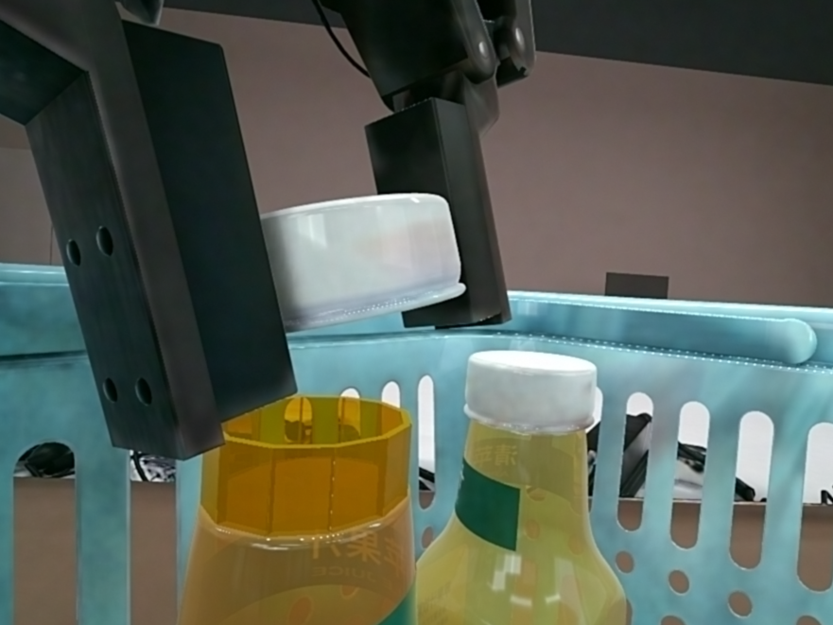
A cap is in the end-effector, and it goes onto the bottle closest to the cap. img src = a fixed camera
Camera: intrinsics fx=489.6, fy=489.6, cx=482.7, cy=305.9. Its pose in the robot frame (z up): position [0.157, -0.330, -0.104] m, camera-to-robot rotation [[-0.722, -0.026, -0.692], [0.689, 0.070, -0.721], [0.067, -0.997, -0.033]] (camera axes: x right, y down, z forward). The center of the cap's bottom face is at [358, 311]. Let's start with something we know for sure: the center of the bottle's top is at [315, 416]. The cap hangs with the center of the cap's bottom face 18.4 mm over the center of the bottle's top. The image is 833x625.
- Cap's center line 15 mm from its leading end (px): [340, 227]
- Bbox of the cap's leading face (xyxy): [238, 290, 465, 338]
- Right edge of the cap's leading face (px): [462, 290]
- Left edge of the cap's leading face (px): [240, 334]
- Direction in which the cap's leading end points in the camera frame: [0.18, 0.98, 0.11]
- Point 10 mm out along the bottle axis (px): [318, 359]
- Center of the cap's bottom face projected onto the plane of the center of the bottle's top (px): [352, 413]
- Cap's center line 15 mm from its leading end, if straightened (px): [363, 226]

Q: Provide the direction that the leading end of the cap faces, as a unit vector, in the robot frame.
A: [-0.23, 0.11, -0.97]

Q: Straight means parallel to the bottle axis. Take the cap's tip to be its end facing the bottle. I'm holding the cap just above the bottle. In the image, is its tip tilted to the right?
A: Yes

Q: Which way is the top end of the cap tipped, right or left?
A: It's tipped left.

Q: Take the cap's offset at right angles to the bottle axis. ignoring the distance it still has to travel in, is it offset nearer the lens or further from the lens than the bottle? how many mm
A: further from the lens, 2 mm

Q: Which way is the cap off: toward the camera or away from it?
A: Away from the camera, 2 mm.

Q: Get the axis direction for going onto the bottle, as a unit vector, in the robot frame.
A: [0.00, 0.00, -1.00]
